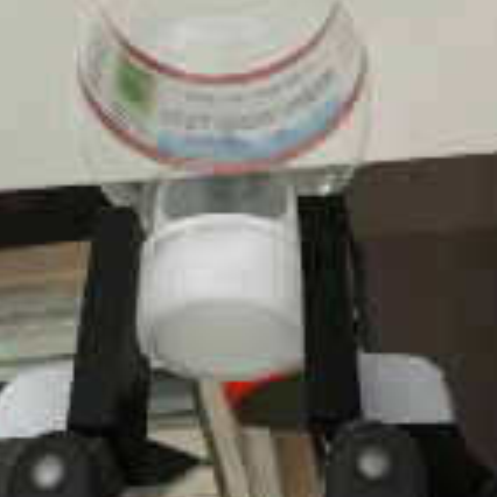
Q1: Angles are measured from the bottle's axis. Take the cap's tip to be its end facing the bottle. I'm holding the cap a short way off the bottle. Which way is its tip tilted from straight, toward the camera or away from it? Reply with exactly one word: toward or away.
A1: toward
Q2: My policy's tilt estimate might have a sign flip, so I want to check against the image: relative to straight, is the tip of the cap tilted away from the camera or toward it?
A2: The tip is tilted toward the camera.
